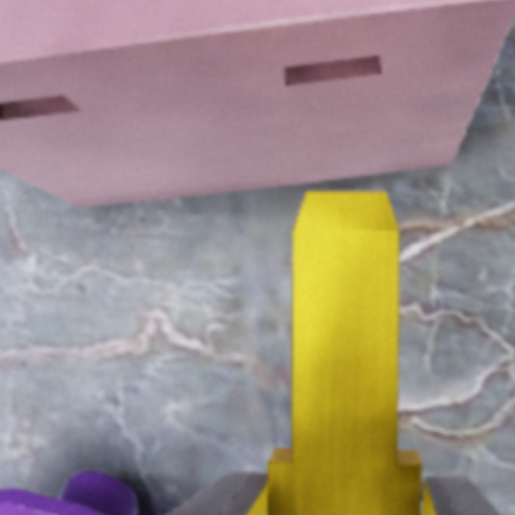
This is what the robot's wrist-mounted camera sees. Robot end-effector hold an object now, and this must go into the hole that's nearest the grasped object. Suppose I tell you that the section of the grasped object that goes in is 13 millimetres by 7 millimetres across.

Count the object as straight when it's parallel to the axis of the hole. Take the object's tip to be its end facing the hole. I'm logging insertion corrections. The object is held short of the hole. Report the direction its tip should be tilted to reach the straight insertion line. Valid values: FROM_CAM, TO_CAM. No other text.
FROM_CAM
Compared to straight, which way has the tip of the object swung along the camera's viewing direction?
Toward the camera
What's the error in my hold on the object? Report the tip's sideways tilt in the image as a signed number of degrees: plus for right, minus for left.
8°
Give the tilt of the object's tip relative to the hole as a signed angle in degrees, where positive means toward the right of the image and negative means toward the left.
+8°
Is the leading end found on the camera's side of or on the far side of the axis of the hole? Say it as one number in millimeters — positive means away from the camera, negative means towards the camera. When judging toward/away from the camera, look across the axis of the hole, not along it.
-3.9
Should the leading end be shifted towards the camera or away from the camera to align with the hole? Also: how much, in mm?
away, 3.9 mm
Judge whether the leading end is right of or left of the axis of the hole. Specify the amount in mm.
0.0 mm
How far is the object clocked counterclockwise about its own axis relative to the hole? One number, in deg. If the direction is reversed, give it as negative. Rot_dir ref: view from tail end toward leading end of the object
1
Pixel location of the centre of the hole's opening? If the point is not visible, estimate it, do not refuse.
[332, 70]
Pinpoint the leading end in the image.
[346, 191]
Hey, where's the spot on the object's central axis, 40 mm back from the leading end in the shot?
[345, 498]
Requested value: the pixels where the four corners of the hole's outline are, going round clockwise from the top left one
[279, 67], [381, 55], [381, 73], [285, 85]
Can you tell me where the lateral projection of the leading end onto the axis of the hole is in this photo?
[347, 197]
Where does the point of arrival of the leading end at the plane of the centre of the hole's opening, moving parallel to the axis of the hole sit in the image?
[330, 61]
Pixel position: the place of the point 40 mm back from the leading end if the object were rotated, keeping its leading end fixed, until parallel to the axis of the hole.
[388, 506]
